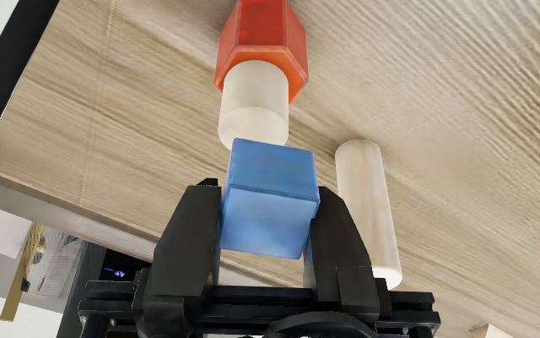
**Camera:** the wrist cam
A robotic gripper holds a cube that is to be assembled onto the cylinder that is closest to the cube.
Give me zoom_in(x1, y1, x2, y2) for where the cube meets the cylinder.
zoom_in(140, 50, 380, 290)
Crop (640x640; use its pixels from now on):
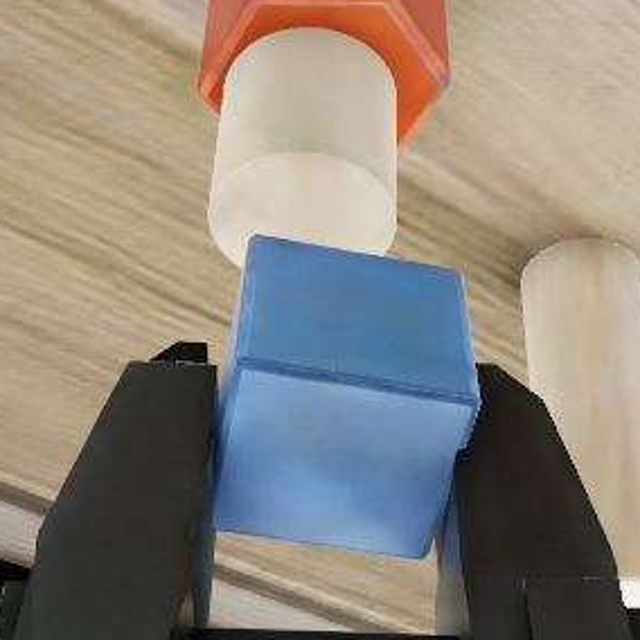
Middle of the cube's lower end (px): (337, 330)
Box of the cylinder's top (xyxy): [208, 155, 396, 287]
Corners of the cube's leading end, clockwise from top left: (249, 229), (464, 267), (416, 421), (219, 390)
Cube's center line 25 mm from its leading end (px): (336, 448)
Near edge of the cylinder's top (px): (303, 154)
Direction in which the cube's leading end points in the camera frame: [0.00, -0.58, 0.81]
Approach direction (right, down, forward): [0.01, -0.77, 0.64]
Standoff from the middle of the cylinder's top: 21.2 mm
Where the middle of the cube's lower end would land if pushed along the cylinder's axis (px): (339, 222)
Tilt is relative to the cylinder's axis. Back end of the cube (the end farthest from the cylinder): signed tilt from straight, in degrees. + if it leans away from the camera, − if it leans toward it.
-15°
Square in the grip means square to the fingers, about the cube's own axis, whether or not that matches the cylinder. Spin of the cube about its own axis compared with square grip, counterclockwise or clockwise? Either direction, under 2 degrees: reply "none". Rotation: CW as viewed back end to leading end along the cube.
Clockwise
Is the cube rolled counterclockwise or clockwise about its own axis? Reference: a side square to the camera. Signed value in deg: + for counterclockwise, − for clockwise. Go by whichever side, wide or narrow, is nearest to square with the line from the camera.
-11
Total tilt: 15 degrees
